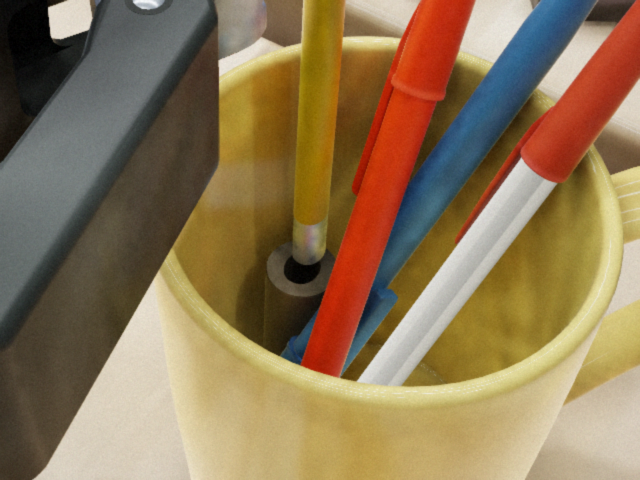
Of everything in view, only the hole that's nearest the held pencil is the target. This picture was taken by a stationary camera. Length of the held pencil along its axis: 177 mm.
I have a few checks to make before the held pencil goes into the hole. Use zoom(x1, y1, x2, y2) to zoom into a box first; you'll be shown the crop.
zoom(240, 180, 390, 330)
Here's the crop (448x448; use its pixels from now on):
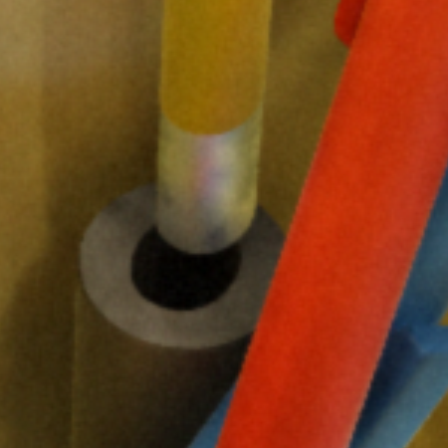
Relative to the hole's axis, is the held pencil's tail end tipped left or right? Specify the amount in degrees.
1° left
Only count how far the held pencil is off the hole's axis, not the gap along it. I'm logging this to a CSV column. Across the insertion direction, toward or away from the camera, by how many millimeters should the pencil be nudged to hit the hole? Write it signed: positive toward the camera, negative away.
4
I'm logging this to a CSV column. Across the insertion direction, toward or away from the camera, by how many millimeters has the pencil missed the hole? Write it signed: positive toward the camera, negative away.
-4
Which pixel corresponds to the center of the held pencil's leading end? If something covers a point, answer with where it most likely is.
[204, 218]
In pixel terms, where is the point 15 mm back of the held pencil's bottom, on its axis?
[212, 90]
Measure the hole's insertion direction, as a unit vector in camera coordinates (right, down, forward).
[-0.06, 0.63, 0.77]
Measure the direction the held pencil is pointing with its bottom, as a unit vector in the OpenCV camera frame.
[-0.05, 0.63, 0.77]
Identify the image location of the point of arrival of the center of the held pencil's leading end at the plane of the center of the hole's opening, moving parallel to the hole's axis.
[203, 226]
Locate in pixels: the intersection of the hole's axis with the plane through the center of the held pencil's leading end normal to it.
[186, 254]
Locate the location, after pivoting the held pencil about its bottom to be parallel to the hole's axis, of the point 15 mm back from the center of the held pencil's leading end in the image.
[215, 90]
